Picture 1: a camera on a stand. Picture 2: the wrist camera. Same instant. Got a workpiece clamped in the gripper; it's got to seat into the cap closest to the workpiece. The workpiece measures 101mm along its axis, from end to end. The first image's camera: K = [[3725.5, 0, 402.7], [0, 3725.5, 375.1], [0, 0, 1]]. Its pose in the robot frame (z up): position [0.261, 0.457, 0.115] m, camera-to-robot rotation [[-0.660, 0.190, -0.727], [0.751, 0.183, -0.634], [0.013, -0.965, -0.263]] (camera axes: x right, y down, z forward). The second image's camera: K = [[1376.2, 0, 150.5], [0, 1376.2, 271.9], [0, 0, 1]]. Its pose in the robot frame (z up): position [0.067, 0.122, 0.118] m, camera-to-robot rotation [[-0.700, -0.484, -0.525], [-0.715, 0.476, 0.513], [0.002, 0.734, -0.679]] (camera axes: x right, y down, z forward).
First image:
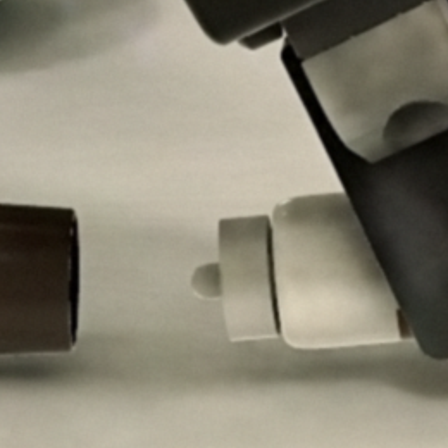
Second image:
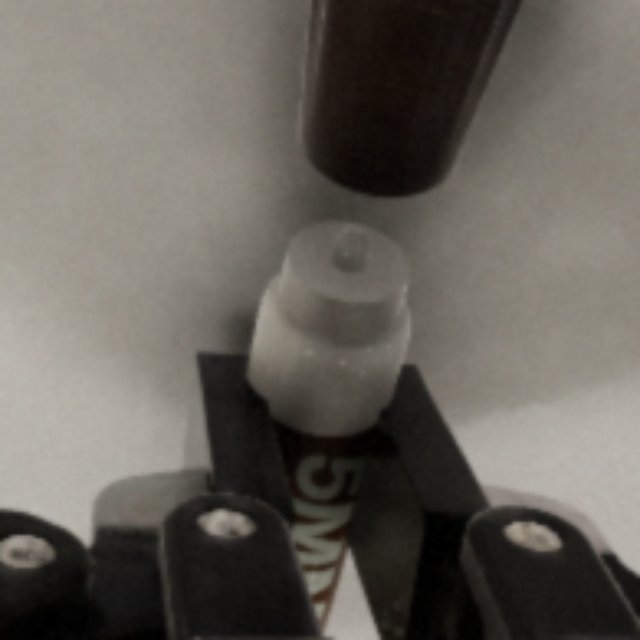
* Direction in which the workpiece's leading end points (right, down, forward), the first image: [-1.00, 0.09, 0.04]
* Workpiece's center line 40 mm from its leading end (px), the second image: (295, 480)
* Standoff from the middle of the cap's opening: 13 mm
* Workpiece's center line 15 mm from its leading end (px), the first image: (326, 270)

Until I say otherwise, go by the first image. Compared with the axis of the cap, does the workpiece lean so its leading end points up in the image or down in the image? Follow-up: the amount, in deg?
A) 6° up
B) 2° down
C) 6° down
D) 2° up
C

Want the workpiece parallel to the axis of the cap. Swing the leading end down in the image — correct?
No
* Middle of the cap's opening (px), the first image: (74, 280)
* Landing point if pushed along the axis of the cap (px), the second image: (377, 143)
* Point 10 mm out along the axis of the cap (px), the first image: (165, 282)
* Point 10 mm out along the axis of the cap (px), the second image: (359, 214)

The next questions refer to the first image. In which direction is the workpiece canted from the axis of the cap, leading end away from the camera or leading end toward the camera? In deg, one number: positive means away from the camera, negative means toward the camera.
3

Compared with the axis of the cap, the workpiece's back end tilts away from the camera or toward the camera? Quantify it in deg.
Toward, 3°
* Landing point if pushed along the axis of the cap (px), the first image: (74, 281)
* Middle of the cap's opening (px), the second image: (377, 143)
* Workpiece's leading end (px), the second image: (355, 232)
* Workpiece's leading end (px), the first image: (190, 282)

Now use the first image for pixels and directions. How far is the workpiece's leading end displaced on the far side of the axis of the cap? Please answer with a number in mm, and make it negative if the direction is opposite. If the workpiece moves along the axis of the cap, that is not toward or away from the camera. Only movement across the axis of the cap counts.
0

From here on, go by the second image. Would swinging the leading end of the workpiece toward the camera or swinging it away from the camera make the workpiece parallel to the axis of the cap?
Toward
